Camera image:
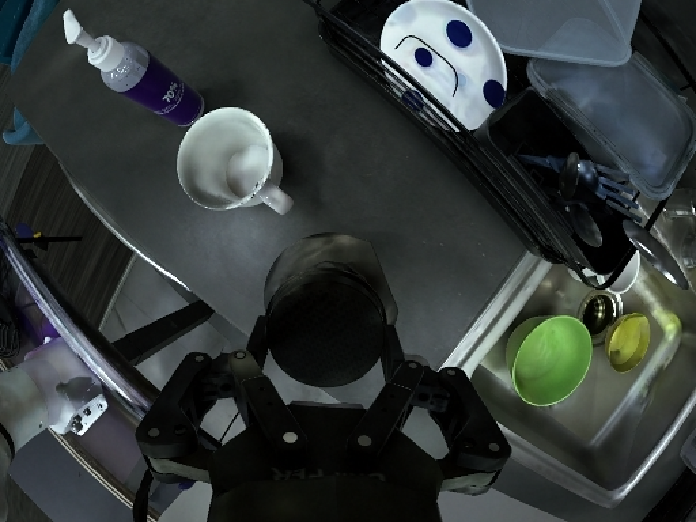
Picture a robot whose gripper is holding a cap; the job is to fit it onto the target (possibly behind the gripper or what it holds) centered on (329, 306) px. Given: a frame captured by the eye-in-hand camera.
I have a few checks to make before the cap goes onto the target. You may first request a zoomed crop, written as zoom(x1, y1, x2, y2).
zoom(230, 250, 450, 470)
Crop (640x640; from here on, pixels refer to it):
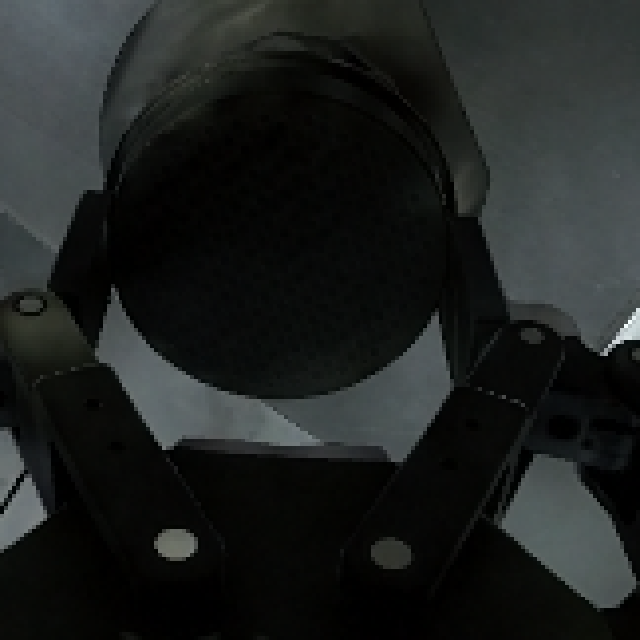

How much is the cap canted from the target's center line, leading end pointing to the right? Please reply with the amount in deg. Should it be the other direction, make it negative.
-4

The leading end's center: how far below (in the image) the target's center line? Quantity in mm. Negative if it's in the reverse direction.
4

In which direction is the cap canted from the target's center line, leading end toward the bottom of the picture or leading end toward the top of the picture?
Up

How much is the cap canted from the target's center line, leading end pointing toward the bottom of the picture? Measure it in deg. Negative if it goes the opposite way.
-8
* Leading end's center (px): [279, 221]
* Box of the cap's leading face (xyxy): [104, 48, 454, 371]
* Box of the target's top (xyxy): [164, 37, 417, 283]
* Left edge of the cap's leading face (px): [103, 222]
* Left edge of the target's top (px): [163, 161]
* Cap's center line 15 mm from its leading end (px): [279, 251]
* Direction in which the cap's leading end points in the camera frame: [-0.06, -0.22, 0.97]
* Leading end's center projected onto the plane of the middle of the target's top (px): [292, 177]
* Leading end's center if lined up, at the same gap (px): [276, 203]
